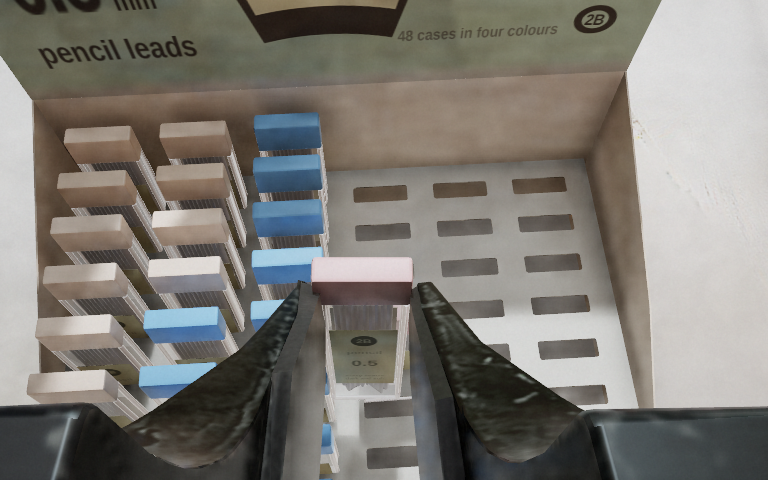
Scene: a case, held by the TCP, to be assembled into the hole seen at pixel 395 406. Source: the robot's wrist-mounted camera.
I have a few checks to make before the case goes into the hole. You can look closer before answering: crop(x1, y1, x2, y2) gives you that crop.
crop(280, 290, 470, 480)
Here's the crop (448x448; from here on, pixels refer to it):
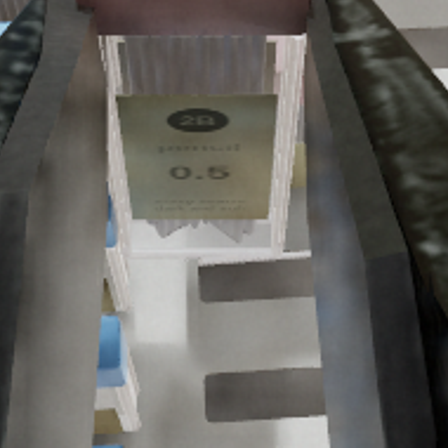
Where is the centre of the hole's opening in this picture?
(271, 275)
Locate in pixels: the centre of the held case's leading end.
(201, 236)
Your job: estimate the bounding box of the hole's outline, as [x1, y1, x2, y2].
[198, 248, 344, 302]
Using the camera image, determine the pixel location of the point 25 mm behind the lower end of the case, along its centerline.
(199, 161)
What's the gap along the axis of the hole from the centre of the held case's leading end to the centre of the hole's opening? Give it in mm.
Unclear from nearly end-on: about 0 to 22 mm. A look from the side would help.
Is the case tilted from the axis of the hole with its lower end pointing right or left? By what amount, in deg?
0.6 deg left
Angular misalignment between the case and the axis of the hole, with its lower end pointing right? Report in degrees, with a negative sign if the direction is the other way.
-0.6
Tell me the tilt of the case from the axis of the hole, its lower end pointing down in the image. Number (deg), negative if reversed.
1.1
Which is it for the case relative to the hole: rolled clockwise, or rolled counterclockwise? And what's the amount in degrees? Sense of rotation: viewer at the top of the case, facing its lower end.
3.2 deg clockwise
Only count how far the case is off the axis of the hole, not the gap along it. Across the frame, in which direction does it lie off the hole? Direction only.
left
